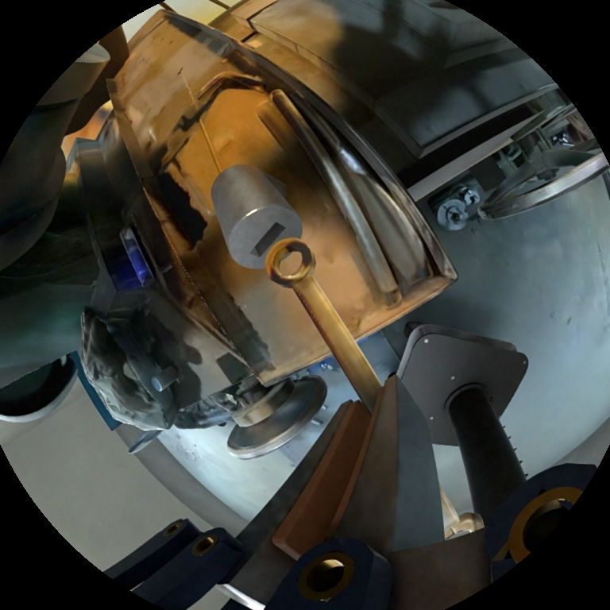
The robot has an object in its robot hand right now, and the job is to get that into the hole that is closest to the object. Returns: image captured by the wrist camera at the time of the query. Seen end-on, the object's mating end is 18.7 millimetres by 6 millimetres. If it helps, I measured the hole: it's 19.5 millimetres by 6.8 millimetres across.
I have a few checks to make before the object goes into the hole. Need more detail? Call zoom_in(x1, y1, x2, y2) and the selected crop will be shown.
zoom_in(150, 100, 440, 390)
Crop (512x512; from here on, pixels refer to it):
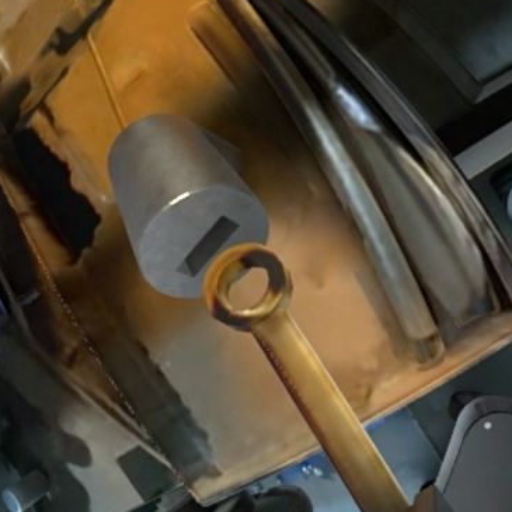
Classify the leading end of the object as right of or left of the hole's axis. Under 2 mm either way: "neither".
right
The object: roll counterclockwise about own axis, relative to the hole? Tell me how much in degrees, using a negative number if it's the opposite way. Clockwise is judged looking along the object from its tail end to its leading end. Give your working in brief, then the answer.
Across its leading end, its midline runs from (209, 271) to (246, 243)
Matched to the hole, that would run from (212, 273) to (243, 241)
So it's rolled about 14° clockwise
Final answer: -14
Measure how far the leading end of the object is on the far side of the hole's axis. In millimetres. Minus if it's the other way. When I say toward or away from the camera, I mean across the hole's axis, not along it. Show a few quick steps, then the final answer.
Leading end at (227, 257), hole at (207, 247)
Gap along the axis ≈ 12.7 mm
Pushed straight in, it lands at (209, 227)
Its miss has a component of 16.7 px closer to the camera
Scale that way ≈ 2.9 px/mm
Offset = 16.7 / 2.9 = 5.8 mm
Final answer: -5.8
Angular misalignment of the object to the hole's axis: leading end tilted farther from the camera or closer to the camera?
closer
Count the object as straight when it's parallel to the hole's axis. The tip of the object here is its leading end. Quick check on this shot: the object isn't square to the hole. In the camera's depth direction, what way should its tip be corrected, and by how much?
Away from the camera, 11°
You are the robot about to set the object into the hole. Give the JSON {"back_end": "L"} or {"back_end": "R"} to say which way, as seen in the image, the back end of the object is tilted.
{"back_end": "R"}
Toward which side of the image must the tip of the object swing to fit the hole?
Right
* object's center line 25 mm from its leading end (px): (284, 344)
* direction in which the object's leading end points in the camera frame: [-0.50, -0.81, 0.31]
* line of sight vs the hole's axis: 43 deg
